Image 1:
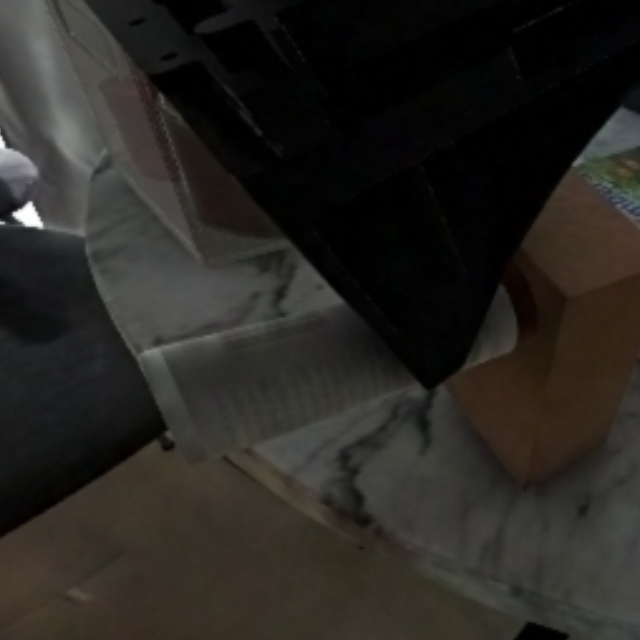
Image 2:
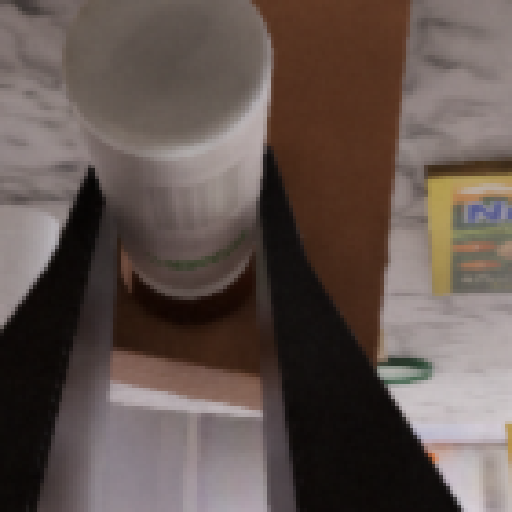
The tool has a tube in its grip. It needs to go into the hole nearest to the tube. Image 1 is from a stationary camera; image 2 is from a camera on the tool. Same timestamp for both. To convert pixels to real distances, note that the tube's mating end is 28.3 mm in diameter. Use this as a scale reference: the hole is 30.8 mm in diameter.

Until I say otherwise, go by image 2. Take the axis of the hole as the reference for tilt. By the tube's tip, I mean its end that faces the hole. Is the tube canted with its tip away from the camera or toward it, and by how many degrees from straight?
Tip away from the camera, 2°

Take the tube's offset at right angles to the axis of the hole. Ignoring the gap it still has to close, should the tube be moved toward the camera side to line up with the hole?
Yes

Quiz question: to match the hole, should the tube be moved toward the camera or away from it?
Toward it

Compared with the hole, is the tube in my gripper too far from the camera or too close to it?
It's too far from the camera.
